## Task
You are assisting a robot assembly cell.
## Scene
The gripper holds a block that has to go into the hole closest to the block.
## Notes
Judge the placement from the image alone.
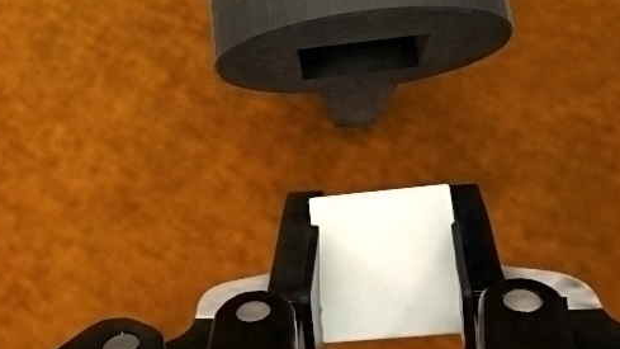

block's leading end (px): [381, 197]
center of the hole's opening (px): [361, 58]
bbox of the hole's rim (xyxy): [295, 33, 431, 80]
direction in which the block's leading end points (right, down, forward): [-0.08, -0.96, 0.26]
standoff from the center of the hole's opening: 28 mm
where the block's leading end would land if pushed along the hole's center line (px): [361, 53]
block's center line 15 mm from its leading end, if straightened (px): [392, 280]

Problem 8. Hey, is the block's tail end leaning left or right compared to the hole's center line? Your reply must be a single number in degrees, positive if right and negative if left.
-1

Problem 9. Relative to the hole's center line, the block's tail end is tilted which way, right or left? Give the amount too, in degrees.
1 degree left

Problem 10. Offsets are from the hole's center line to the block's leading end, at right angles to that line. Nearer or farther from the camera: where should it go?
farther

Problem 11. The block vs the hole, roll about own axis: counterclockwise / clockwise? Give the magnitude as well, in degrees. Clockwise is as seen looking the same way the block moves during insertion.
5 degrees counterclockwise

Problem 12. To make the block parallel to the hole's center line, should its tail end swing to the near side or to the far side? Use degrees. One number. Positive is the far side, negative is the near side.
1
